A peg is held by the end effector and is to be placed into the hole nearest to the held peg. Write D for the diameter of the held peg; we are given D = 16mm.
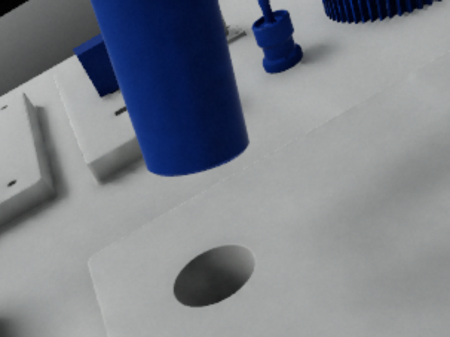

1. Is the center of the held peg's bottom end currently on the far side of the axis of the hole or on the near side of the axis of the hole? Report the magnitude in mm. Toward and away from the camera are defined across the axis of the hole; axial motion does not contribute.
Near side, 6.6 mm
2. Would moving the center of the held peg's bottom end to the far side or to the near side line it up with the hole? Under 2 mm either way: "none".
Far side
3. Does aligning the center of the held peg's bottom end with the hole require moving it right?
No
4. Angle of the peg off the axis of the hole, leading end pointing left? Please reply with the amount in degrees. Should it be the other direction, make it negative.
11
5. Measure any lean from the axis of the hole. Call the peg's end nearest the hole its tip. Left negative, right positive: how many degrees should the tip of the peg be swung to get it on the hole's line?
11°
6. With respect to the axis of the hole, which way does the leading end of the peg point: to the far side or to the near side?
Near side
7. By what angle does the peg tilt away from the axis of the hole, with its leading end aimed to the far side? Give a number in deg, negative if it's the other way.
-8
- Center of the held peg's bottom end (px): (198, 156)
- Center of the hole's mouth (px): (213, 274)
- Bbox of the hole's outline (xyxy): [174, 244, 254, 305]
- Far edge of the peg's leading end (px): (189, 144)
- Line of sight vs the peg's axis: 74 degrees
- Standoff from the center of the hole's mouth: 24.8 mm
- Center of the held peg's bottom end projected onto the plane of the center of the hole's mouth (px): (256, 274)
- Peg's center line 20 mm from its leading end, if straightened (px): (131, 19)
